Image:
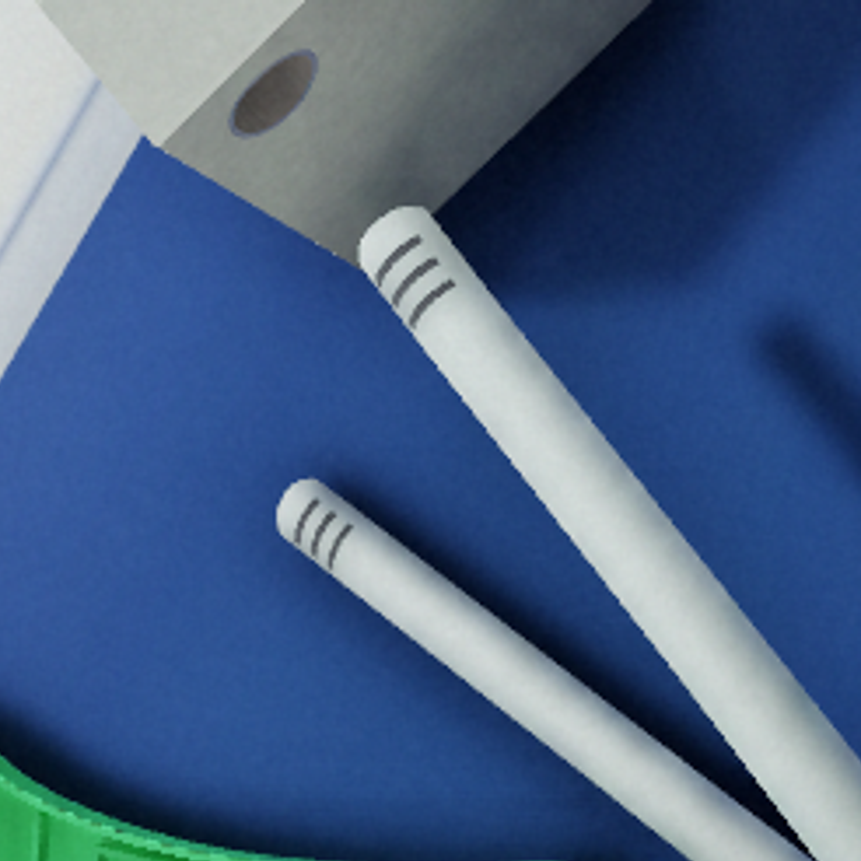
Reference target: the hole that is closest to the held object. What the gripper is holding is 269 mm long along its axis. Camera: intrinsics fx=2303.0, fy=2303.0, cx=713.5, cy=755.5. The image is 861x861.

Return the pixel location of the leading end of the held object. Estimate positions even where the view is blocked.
(386, 229)
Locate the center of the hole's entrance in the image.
(274, 95)
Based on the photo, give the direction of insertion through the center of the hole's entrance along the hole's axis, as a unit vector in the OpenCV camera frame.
[-0.63, -0.75, 0.19]
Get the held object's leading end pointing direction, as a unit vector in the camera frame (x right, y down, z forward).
[-0.62, -0.76, 0.21]
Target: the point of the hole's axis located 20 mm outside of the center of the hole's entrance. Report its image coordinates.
(407, 251)
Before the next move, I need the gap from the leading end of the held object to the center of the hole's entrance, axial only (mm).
15 mm
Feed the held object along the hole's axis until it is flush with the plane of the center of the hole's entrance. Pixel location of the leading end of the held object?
(286, 111)
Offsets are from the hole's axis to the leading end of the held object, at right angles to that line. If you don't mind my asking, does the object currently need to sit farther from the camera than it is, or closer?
closer
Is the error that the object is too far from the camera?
Yes
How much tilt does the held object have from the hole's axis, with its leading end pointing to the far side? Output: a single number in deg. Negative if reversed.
1
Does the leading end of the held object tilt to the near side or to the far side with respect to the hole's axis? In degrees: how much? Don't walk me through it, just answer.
Far side, 1 deg
